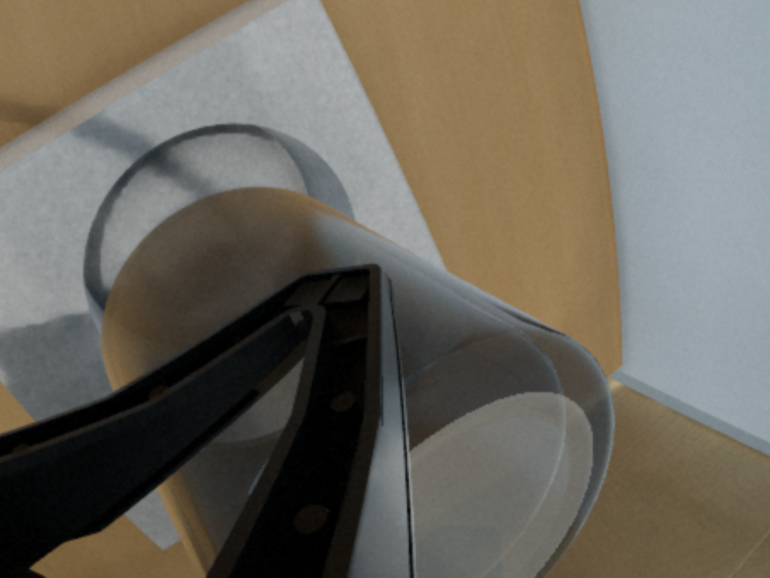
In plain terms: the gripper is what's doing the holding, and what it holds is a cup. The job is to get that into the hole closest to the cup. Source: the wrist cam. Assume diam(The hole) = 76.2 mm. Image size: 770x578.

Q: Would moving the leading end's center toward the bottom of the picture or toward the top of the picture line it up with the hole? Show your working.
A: Leading end at (248, 329), hole at (229, 267)
Gap along the axis ≈ 15.9 mm
Pushed straight in, it lands at (228, 305)
Its miss has a component of 37.7 px toward the bottom of the picture
Scale that way ≈ 3.46 px/mm
Offset = 37.7 / 3.46 = 10.9 mm
=> Up
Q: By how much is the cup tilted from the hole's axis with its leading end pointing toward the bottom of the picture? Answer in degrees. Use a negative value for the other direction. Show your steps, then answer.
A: Leading end at (248, 329)
50 mm back along its center line: (346, 434)
If it were straight, that would be at (342, 436)
The difference has a component of 0.8 px toward the top of the picture
At about 4.37 px/mm, that's 0.8 / 4.37 = 0.2 mm
Its back end leans asin(0.2 / 50) = 0° that way
=> 0
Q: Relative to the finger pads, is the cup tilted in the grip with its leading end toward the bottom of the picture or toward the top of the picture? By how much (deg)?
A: Up, 1 degree
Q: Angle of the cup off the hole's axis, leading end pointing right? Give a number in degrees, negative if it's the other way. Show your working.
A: Leading end at (248, 329)
50 mm back along its center line: (346, 434)
If it were straight, that would be at (342, 436)
The difference has a component of 5.0 px right
At about 5.12 px/mm, that's 5.0 / 5.12 = 1.0 mm
Its back end leans asin(1.0 / 50) = 1° that way, so its leading end points left
=> -1
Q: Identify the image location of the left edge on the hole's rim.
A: (83, 281)
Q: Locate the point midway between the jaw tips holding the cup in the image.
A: (419, 437)
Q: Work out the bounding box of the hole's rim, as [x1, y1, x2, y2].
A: [83, 123, 357, 392]
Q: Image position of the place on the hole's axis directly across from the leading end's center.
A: (249, 288)
